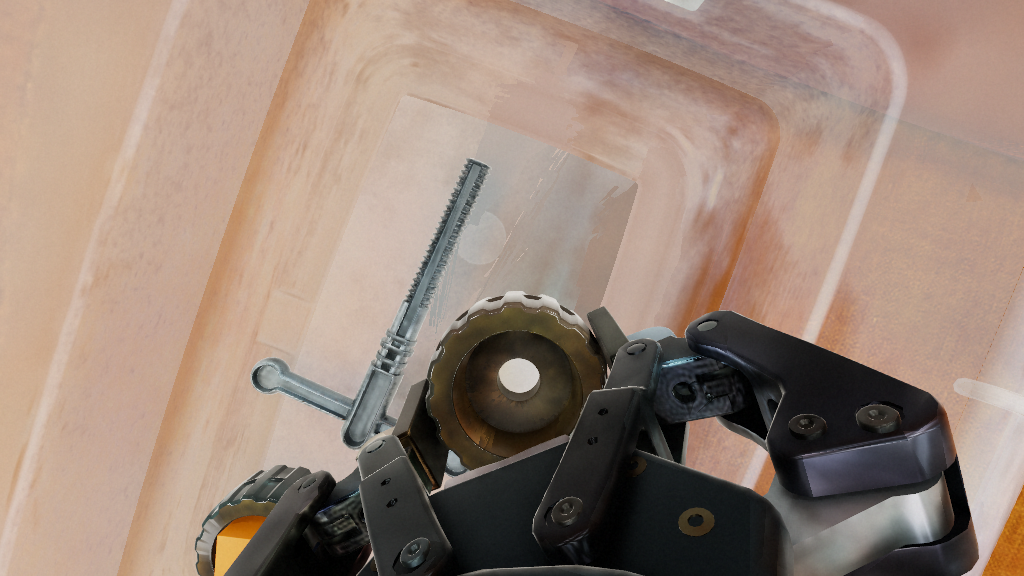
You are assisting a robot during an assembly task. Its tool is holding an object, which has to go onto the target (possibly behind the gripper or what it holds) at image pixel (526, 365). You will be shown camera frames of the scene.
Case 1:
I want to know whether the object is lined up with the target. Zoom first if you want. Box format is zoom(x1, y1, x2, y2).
zoom(330, 220, 620, 510)
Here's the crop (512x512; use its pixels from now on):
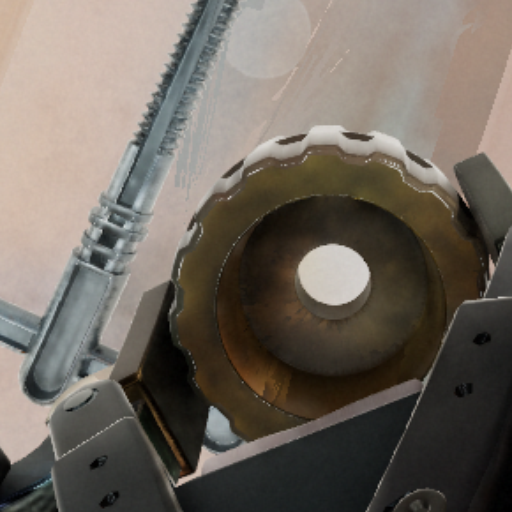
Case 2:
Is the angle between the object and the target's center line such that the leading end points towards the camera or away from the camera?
away
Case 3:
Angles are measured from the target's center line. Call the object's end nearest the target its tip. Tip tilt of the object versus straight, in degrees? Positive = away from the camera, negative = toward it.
+4°
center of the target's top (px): [347, 256]
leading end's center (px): [334, 268]
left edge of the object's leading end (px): [192, 246]
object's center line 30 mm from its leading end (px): [330, 307]
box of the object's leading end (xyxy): [191, 125, 478, 408]
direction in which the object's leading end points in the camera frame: [0.04, -0.05, 1.00]
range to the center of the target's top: 19.3 cm
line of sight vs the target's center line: 16°
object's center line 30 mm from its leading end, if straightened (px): [325, 316]
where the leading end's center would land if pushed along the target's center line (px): [336, 257]
